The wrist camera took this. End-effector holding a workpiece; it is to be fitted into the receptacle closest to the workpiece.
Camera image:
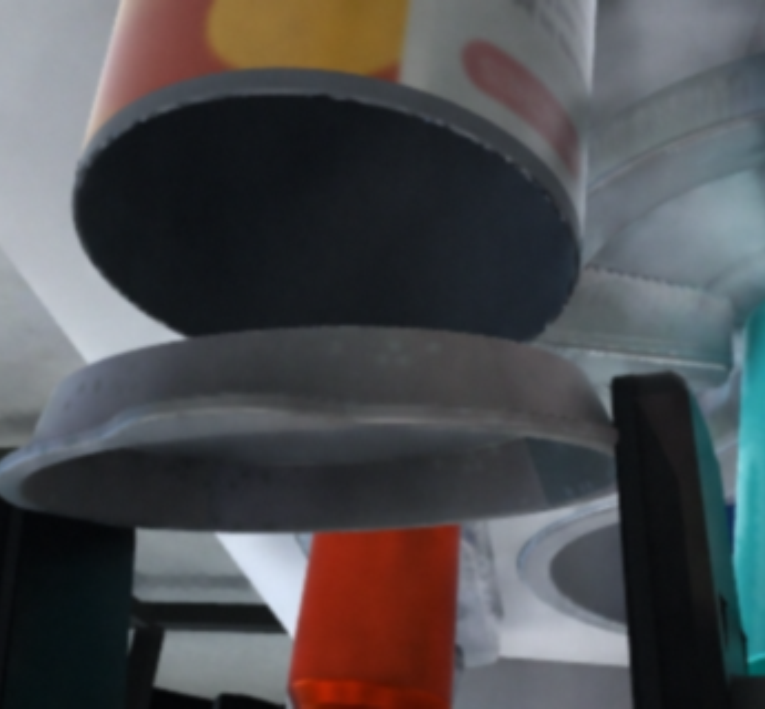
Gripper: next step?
Swing the workpiece's back end 10° left and 12° towards the camera, pivoting on its leading end. Move the workpiece 2.4 mm left and 10.3 mm away from the camera. Then push it straight in.
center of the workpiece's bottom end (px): (322, 405)
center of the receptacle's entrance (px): (323, 261)
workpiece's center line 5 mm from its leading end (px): (324, 451)
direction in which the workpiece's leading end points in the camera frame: [-0.03, -0.96, 0.28]
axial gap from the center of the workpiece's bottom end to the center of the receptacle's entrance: 24.5 mm
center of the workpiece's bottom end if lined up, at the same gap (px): (295, 440)
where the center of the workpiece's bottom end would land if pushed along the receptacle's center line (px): (350, 216)
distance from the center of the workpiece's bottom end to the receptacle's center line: 10.6 mm
